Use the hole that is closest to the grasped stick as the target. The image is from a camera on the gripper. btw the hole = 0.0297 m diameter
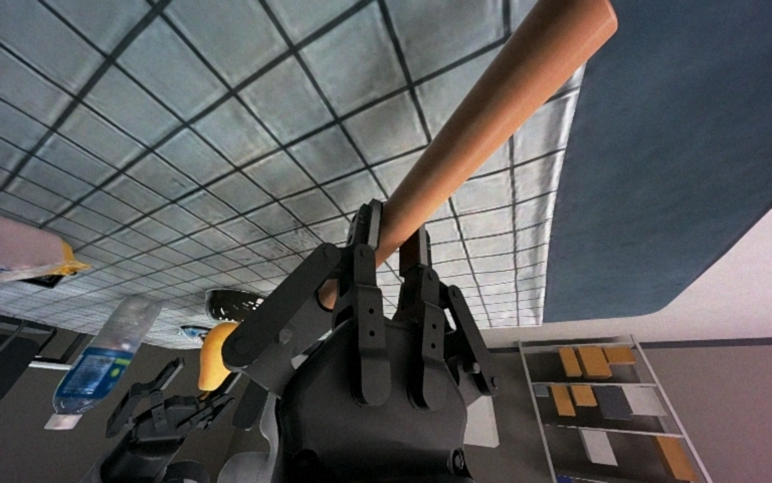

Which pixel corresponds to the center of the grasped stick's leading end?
(331, 296)
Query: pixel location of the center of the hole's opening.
(330, 297)
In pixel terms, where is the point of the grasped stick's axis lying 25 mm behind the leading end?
(340, 286)
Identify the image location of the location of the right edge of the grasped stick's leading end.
(343, 298)
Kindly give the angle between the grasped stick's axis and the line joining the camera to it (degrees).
29.5
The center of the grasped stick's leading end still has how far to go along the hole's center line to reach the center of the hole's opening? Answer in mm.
3.0 mm
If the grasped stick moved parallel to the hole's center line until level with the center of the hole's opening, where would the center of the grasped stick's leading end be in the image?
(330, 297)
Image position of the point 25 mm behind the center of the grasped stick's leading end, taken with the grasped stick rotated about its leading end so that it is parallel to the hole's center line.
(340, 288)
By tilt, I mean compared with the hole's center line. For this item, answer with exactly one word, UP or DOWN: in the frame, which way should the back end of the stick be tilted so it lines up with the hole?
DOWN
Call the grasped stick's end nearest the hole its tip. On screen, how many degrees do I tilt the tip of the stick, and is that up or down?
5.1°, up
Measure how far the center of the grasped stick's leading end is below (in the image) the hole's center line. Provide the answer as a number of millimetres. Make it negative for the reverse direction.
-0.2
